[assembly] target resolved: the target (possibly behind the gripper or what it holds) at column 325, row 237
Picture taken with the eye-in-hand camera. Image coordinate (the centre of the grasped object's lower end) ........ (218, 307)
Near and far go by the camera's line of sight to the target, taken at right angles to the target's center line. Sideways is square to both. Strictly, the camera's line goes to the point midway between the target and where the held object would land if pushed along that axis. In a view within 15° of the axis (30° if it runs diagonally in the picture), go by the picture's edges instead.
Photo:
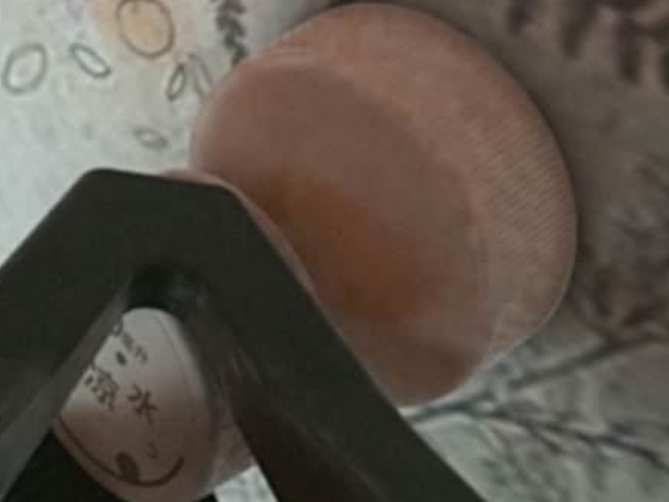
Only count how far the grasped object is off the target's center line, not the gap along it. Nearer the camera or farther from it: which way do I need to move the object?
Nearer the camera.
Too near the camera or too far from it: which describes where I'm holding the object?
Too far from it.
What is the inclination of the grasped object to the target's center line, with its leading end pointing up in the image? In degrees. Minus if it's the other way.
-3
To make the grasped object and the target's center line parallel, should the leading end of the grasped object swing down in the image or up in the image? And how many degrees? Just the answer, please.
Up, 3°
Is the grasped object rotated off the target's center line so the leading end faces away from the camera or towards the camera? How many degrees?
Towards, 2°
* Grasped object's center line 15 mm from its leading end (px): (105, 372)
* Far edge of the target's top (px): (224, 305)
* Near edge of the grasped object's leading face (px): (297, 254)
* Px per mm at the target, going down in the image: 10.3
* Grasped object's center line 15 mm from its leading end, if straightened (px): (113, 378)
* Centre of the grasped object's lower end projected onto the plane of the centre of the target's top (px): (287, 261)
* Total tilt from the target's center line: 4°
